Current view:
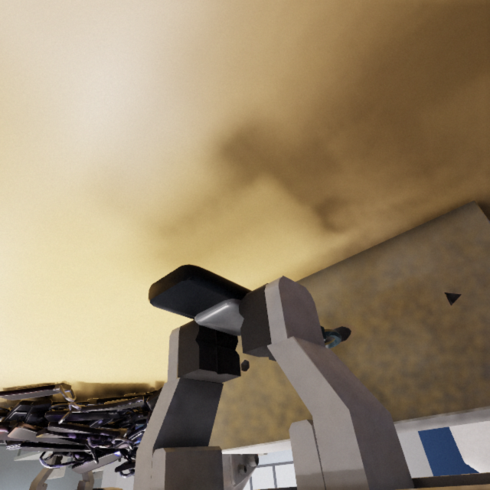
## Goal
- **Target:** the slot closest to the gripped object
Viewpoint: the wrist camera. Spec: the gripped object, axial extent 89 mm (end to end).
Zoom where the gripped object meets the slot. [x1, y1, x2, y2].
[290, 300, 400, 410]
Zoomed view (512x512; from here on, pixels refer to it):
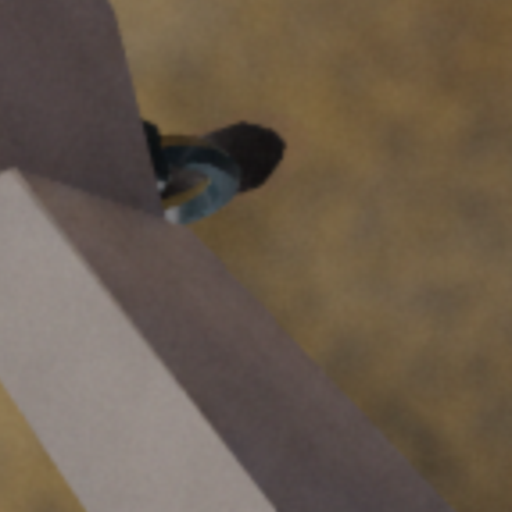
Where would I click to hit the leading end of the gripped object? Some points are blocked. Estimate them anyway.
(182, 214)
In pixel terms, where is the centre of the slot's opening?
(189, 174)
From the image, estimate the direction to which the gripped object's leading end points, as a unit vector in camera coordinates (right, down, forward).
[0.65, 0.39, 0.65]
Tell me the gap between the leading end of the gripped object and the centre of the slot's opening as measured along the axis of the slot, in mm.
11.5 mm
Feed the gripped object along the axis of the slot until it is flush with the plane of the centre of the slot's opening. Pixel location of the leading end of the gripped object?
(238, 238)
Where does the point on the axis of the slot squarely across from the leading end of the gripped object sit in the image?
(133, 148)
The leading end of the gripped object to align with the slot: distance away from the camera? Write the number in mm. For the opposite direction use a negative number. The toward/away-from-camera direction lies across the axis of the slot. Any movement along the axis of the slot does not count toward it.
7.5
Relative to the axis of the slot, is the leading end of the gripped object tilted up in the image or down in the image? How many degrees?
Up, 1.1°
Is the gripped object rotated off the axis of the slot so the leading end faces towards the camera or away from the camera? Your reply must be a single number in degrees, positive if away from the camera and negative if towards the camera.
1.1
